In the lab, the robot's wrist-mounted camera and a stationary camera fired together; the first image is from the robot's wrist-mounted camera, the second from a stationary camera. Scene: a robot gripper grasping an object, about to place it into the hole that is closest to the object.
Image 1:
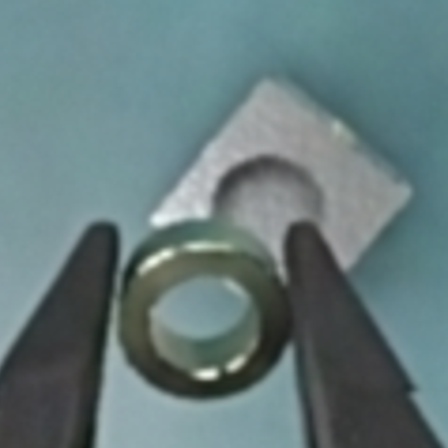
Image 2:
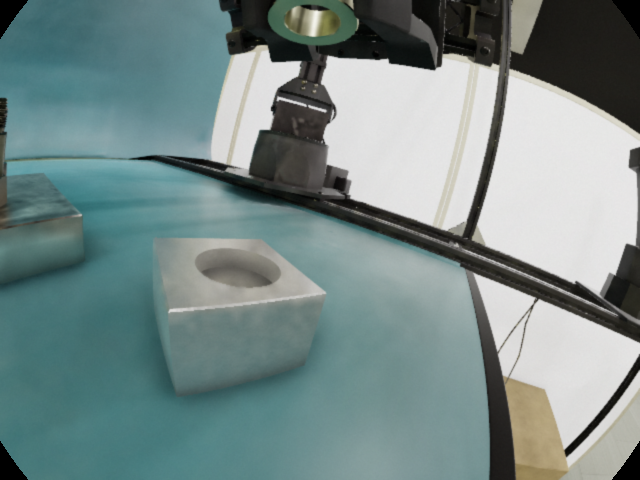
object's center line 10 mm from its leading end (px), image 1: [203, 321]
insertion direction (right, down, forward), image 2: [-0.24, 0.93, 0.27]
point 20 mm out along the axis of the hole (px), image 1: [262, 233]
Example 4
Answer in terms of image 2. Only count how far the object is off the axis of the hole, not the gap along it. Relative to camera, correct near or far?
Far
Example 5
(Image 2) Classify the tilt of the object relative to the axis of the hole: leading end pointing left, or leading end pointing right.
right
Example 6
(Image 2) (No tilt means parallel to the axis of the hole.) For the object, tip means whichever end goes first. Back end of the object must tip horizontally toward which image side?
Right
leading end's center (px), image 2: [312, 22]
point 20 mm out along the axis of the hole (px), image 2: [248, 202]
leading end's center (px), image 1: [200, 293]
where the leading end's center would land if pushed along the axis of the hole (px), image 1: [240, 195]
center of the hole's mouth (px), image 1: [266, 212]
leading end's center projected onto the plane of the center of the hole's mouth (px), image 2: [250, 276]
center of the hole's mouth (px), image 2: [238, 265]
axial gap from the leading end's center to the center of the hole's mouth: 74.3 mm
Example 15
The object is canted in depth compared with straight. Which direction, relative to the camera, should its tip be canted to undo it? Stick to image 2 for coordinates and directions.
Away from the camera
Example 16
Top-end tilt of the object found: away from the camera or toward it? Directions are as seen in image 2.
The top end is tilted 9° away from the camera.
